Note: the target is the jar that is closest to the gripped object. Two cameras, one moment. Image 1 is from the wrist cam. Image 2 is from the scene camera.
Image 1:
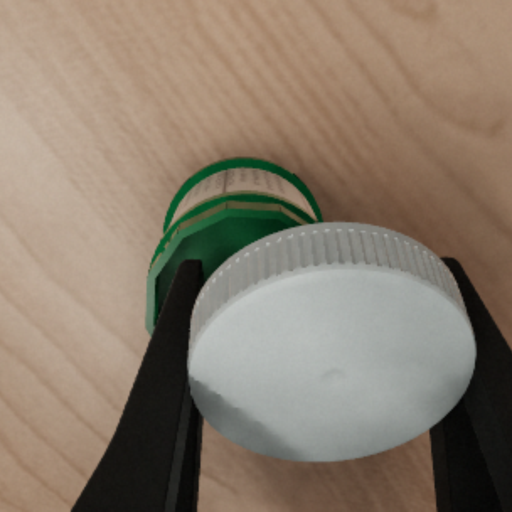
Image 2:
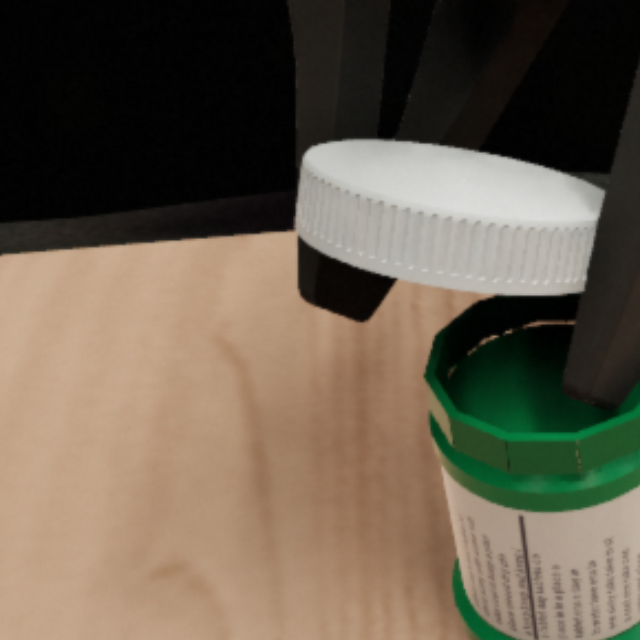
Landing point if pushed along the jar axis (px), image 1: [316, 294]
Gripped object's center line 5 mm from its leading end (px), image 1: [331, 355]
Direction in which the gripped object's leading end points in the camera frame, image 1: [-0.09, -0.58, 0.81]
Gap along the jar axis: 16.0 mm
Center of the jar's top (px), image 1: [247, 306]
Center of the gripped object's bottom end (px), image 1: [328, 330]

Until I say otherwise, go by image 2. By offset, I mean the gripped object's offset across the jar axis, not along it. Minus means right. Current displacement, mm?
10.8 mm

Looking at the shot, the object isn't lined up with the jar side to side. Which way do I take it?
Right
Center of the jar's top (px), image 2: [553, 355]

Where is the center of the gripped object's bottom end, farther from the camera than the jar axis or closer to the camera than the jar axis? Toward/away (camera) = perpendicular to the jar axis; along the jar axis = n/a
Farther

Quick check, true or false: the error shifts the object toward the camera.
False
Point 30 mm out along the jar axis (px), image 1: [250, 390]
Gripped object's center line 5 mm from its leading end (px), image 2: [464, 208]
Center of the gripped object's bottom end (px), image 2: [459, 244]

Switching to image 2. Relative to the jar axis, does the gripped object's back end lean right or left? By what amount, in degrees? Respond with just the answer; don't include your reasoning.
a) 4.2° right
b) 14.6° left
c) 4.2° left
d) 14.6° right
d

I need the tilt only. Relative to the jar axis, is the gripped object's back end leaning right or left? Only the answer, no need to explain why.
Right
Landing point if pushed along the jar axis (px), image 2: [473, 338]

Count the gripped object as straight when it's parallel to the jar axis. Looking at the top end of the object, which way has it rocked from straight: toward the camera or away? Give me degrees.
Away from the camera, 18.2°

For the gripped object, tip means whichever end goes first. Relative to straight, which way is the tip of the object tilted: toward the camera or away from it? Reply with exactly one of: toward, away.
toward
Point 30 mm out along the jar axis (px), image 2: [537, 165]

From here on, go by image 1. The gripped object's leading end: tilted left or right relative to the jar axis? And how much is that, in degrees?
5.4° right

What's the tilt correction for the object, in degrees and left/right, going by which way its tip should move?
5.4° left
